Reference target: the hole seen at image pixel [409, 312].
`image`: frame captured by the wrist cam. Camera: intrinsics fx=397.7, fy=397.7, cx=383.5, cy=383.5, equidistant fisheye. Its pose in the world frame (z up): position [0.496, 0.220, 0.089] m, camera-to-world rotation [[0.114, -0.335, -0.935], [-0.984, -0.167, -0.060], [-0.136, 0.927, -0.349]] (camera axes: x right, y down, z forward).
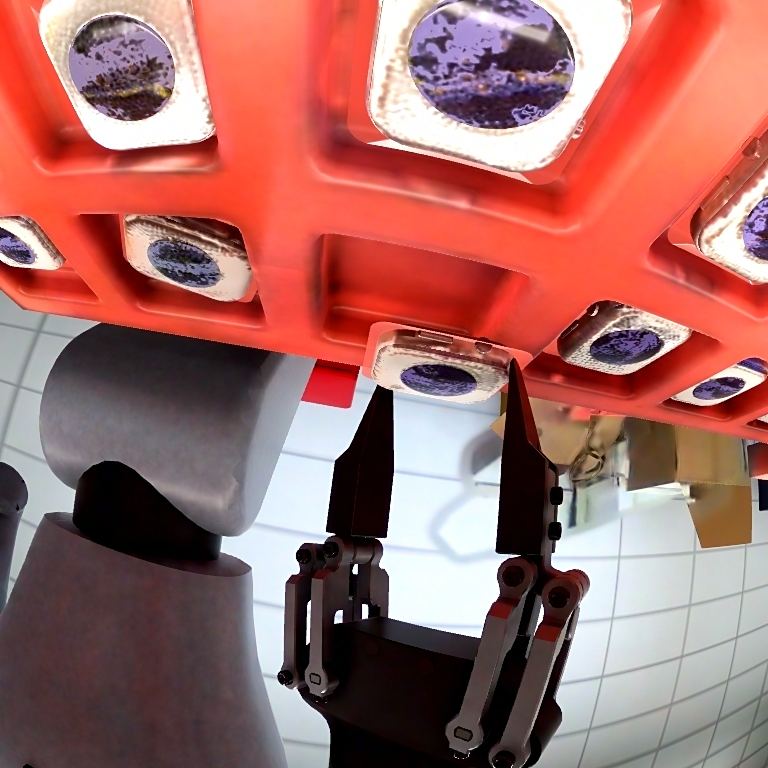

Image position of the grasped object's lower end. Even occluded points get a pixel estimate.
[441, 355]
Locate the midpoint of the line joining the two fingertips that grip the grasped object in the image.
[446, 368]
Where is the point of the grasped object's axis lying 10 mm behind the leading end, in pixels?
[438, 382]
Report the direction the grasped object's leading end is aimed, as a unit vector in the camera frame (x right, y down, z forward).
[0.15, -0.92, 0.37]
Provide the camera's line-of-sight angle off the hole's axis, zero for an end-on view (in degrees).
59
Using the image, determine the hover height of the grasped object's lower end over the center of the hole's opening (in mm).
1.3
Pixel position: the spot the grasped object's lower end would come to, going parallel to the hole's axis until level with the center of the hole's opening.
[441, 352]
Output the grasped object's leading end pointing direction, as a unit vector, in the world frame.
[-0.03, -0.01, -1.00]
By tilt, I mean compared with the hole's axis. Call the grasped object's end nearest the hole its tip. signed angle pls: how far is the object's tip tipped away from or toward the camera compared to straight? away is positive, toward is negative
+2°
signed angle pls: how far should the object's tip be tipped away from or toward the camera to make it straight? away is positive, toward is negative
-2°
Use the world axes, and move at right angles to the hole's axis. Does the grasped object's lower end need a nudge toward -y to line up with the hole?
no
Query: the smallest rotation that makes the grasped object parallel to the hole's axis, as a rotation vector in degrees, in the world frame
[1, -2, 0]
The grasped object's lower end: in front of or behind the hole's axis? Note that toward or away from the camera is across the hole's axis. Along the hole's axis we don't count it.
behind
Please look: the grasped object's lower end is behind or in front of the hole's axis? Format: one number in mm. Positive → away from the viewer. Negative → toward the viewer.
24.5
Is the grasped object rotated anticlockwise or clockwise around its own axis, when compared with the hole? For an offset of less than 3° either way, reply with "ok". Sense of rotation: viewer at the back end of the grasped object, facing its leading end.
ok
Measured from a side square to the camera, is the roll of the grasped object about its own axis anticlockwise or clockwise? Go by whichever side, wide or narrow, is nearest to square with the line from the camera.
clockwise
